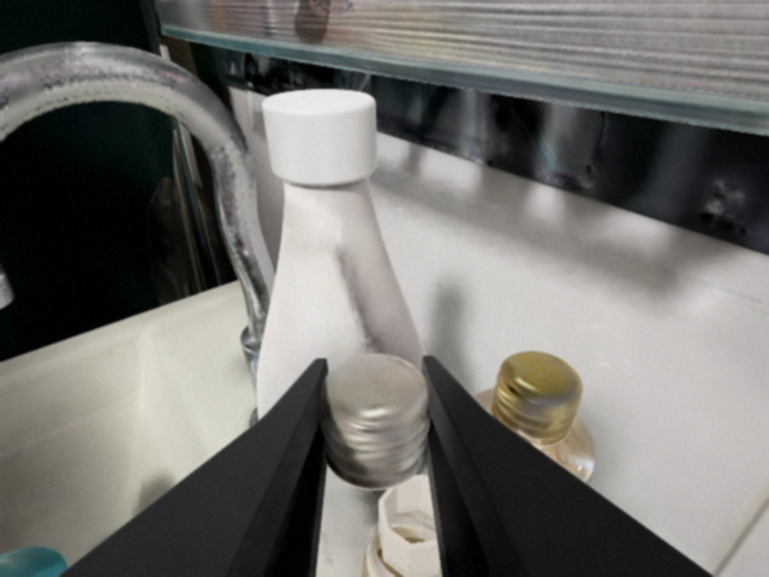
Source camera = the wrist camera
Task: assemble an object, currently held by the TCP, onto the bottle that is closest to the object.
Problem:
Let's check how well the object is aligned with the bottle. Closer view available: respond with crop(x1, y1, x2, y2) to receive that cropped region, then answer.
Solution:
crop(230, 277, 530, 577)
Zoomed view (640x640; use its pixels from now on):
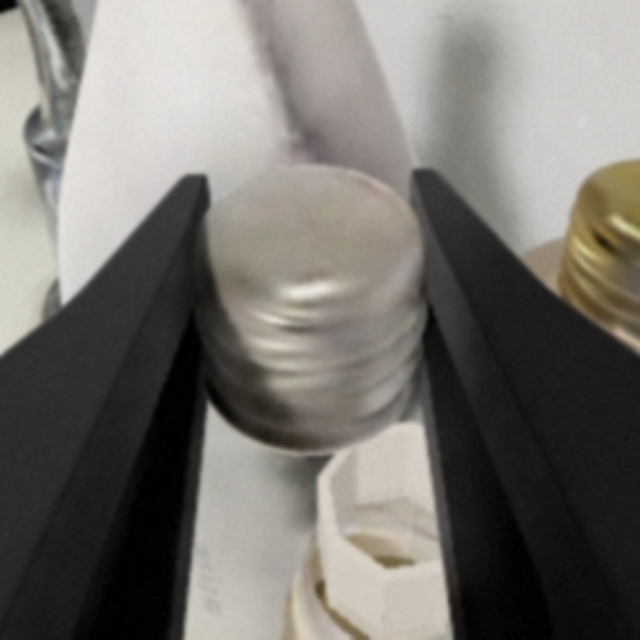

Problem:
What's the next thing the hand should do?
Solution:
Move the object 11 mm right and 6 mm closer to the camera. Then guide it straight on.
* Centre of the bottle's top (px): [399, 495]
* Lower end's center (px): [310, 353]
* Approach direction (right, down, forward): [0.00, 0.84, 0.55]
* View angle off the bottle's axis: 30.4°
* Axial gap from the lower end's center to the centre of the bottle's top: 19 mm
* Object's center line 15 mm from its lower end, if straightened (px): [308, 264]
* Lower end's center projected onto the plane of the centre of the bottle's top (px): [312, 447]
